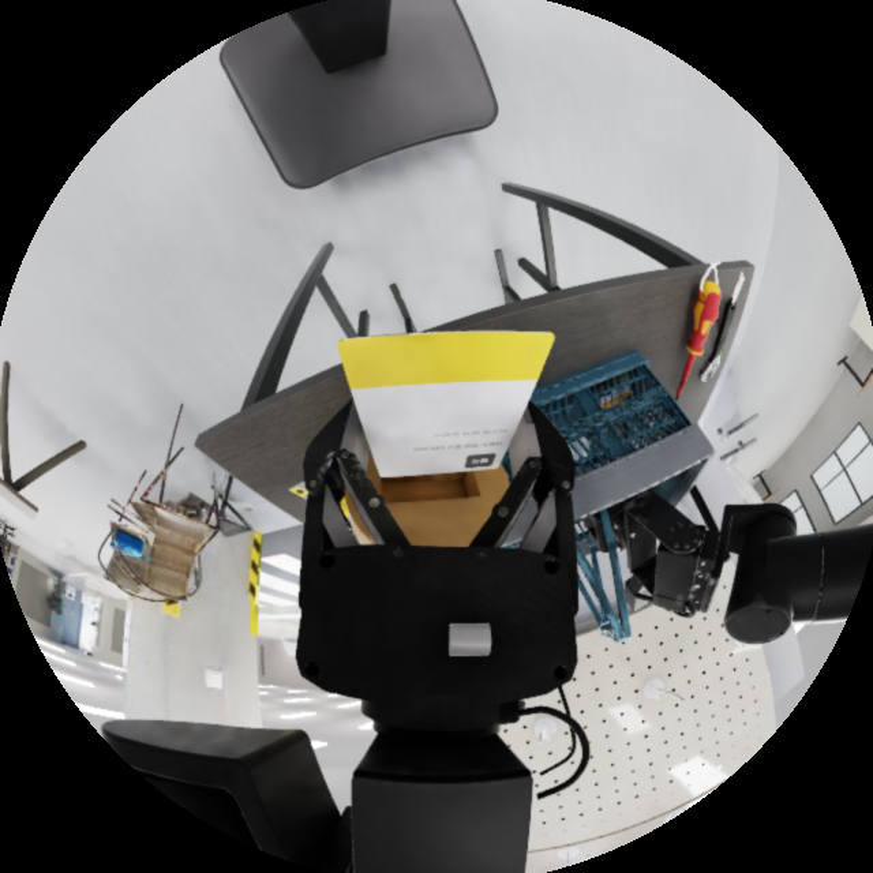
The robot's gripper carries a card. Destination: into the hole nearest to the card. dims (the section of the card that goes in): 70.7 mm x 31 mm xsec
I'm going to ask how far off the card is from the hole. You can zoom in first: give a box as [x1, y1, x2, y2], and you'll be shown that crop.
[260, 240, 650, 630]
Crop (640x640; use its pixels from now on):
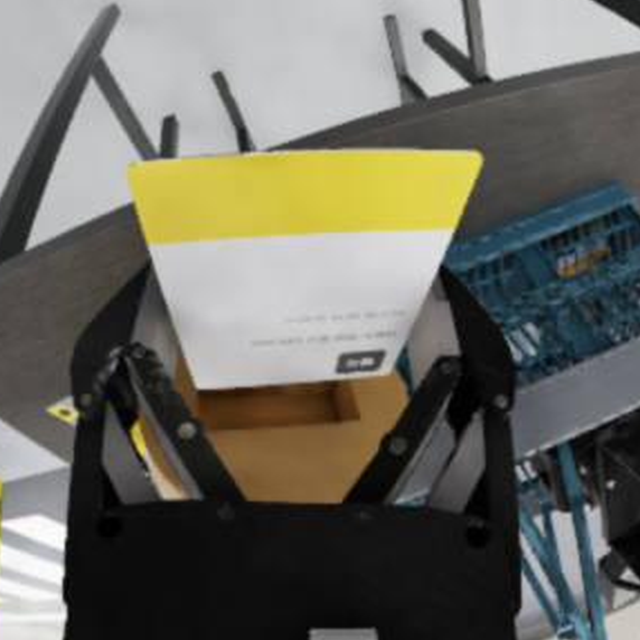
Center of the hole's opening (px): [277, 395]
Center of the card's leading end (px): [290, 346]
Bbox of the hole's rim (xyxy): [194, 363, 361, 431]
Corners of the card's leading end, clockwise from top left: [197, 317], [374, 306], [387, 376], [197, 389]
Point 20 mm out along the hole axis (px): [283, 370]
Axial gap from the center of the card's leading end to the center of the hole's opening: 41 mm
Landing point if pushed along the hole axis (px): [276, 404]

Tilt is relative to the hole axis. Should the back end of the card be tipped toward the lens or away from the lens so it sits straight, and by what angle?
Away from the lens, 12°

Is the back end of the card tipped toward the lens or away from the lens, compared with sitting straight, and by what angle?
Toward the lens, 12°

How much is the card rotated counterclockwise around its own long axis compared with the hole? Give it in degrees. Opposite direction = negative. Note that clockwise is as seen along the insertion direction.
-3

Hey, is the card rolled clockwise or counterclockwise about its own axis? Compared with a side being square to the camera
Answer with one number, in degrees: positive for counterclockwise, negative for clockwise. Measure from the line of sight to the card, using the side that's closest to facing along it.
7

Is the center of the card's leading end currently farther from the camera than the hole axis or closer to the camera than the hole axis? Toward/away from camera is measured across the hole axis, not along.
Closer

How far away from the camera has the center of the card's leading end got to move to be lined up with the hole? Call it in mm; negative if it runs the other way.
4

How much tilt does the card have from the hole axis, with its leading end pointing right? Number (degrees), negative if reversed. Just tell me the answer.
5

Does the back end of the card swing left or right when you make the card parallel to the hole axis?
Right
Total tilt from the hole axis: 13°
